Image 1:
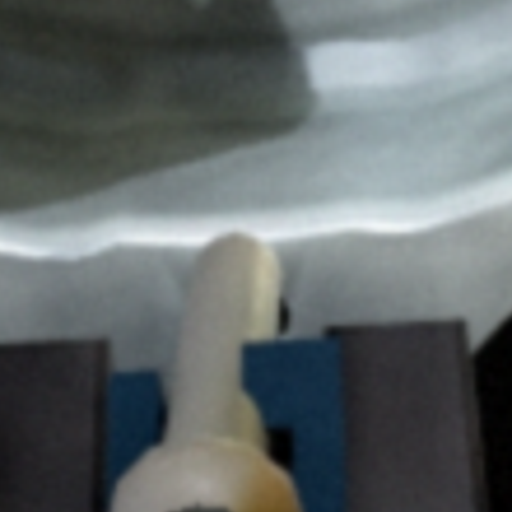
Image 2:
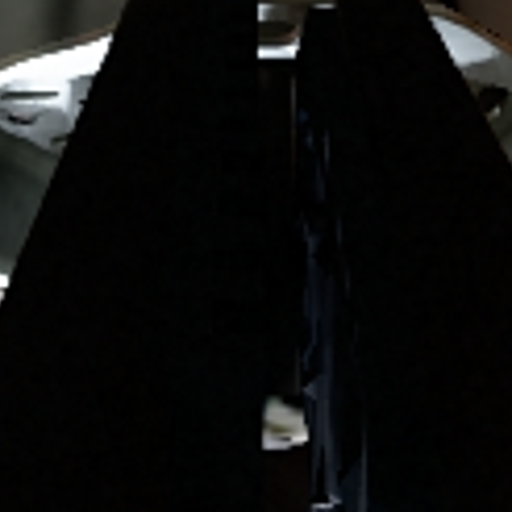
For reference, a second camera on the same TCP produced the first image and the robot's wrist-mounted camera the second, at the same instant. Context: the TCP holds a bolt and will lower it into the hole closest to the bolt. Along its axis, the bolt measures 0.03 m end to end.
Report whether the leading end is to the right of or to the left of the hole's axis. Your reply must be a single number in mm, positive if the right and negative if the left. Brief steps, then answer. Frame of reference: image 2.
Leading end at (268, 74), hole at (271, 34)
Gap along the axis ≈ 2.0 mm
Pushed straight in, it lands at (268, 53)
Its miss has a component of 2.9 px to the left
Scale that way ≈ 11.88 px/mm
Offset = 2.9 / 11.88 = 0.2 mm
=> -0.2
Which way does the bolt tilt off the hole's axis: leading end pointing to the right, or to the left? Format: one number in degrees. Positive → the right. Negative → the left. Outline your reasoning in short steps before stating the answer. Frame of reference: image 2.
Leading end at (268, 74)
30 mm back along its center line: (272, 439)
If it were straight, that would be at (275, 440)
The difference has a component of 2.4 px to the left
At about 13.97 px/mm, that's 2.4 / 13.97 = 0.2 mm
Its rear end leans asin(0.2 / 30) = 0° that way
=> 0
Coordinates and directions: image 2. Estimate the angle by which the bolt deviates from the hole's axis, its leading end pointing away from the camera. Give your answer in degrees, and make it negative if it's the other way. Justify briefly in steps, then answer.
Leading end at (268, 74)
30 mm back along its center line: (272, 439)
If it were straight, that would be at (275, 440)
The difference has a component of 1.2 px nearer to the camera
At about 2.12 px/mm, that's 1.2 / 2.12 = 0.6 mm
Its rear end leans asin(0.6 / 30) = 1° that way, so its leading end points further from the camera
=> 1
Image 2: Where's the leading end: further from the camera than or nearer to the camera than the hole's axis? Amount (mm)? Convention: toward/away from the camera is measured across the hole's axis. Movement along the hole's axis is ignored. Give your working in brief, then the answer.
Image 2: leading end at (268, 74), hole at (271, 34)
Image 1: leading end at (236, 270), hole at (240, 319)
Let g be the gap along the axis, d the offset away from image 2's camera, and s the offset to the right in image 2
s ≈ -0.2 mm
In image 2 it looks 3.3 mm out along the axis: 0.86 g + 0.51 d = 3.3
In image 1 it looks -2.2 mm out along the axis: 0.34 g - 0.92 d + 0.21 s = -2.2
Solving: g = 2.0 mm, d = 3.1 mm
=> 3.1 mm further
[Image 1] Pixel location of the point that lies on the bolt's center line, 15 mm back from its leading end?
(221, 395)
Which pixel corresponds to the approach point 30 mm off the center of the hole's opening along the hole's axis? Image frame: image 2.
(278, 404)
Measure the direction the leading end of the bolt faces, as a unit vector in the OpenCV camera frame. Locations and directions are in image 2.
[0.02, -0.89, 0.45]
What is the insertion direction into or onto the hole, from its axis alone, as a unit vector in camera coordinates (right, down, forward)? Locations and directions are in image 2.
[0.01, -0.90, 0.44]
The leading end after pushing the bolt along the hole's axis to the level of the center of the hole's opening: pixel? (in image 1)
(238, 256)
